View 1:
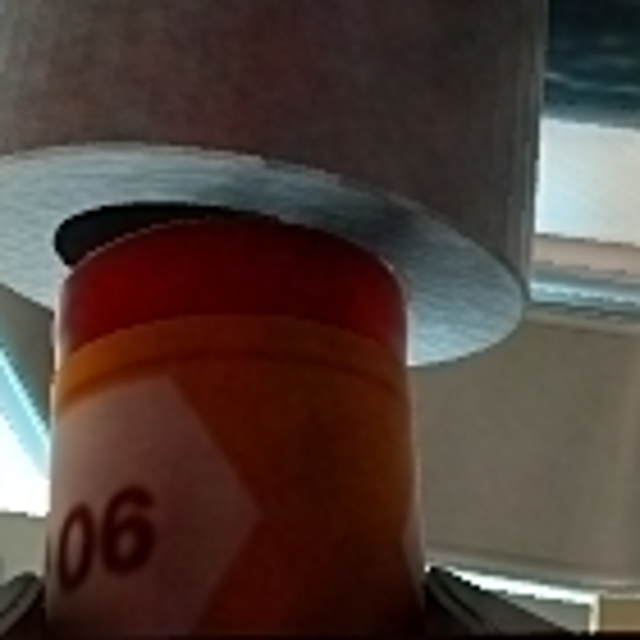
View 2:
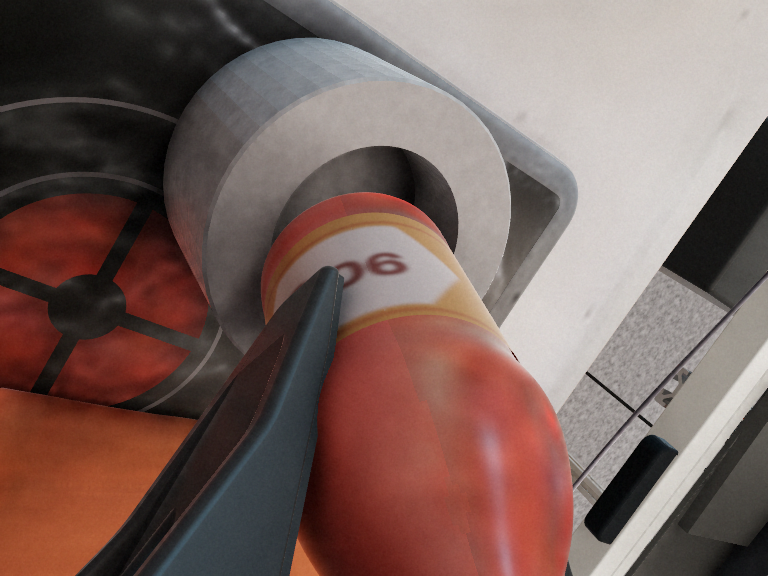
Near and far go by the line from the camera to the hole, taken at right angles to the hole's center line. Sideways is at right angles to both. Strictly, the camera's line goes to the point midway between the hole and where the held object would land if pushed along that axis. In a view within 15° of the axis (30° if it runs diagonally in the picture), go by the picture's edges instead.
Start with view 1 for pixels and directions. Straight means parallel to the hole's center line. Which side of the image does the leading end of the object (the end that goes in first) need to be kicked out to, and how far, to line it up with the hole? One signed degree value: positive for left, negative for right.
-9°
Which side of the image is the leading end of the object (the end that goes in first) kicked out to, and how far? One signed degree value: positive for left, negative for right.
9°
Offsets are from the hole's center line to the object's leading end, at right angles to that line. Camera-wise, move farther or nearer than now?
Farther
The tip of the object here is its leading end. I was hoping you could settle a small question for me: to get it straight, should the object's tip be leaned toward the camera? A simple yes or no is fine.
Yes
